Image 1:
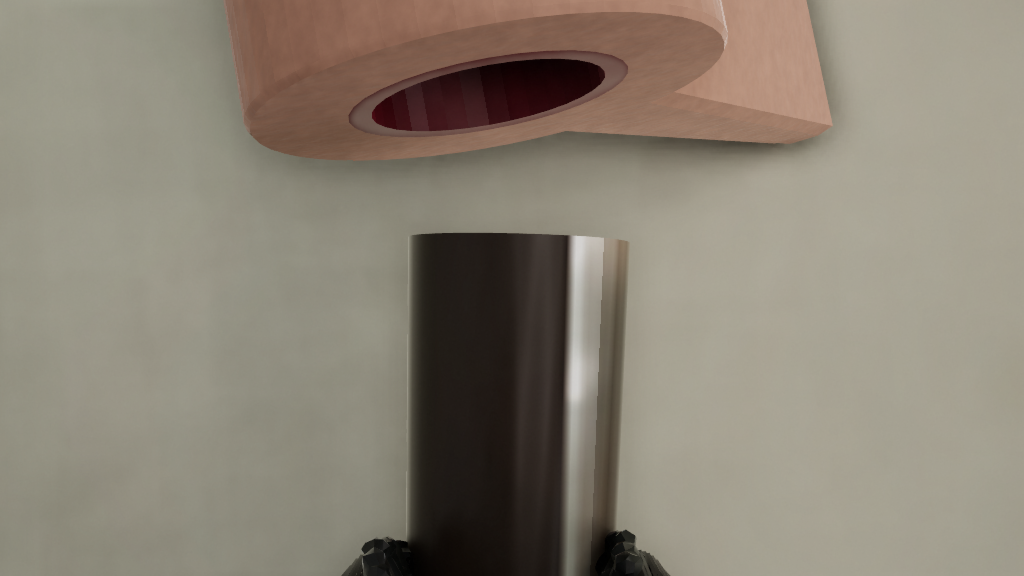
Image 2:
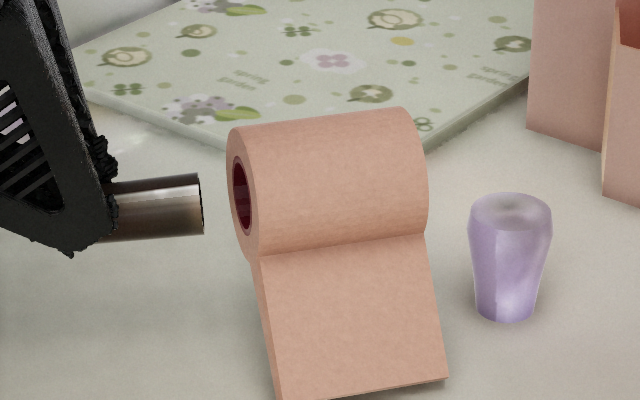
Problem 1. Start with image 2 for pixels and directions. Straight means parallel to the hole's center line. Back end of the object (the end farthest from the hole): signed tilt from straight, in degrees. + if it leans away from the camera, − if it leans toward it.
12.5°
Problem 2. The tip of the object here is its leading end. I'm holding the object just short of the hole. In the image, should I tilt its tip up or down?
Up
